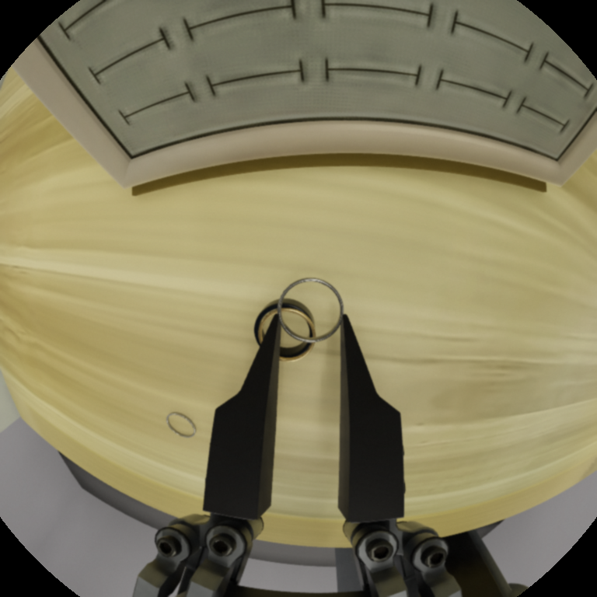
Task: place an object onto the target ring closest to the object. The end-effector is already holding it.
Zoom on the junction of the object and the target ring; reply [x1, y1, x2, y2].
[190, 170, 380, 360]
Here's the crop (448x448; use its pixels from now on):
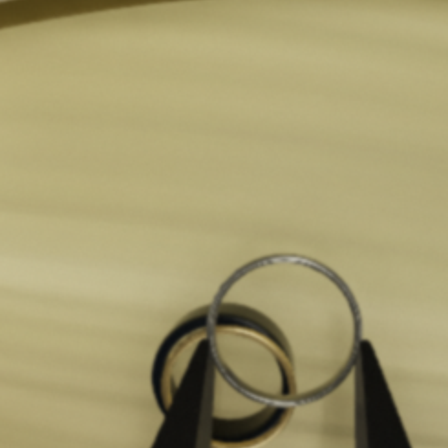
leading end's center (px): (284, 329)
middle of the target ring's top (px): (227, 393)
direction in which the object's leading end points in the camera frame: [0.06, -0.21, 0.98]
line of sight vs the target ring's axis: 25 deg
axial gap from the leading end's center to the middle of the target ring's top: 7 mm
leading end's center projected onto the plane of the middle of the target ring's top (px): (285, 314)
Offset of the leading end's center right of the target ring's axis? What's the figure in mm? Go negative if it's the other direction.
6
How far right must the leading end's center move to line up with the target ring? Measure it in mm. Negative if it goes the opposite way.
-6
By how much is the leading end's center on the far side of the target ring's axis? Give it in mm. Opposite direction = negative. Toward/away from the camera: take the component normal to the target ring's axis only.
-14
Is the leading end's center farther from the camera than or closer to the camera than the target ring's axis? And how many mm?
closer, 14 mm
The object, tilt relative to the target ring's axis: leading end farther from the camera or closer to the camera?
farther
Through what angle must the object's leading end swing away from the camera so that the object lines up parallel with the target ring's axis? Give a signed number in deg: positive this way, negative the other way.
-3
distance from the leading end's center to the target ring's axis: 16 mm
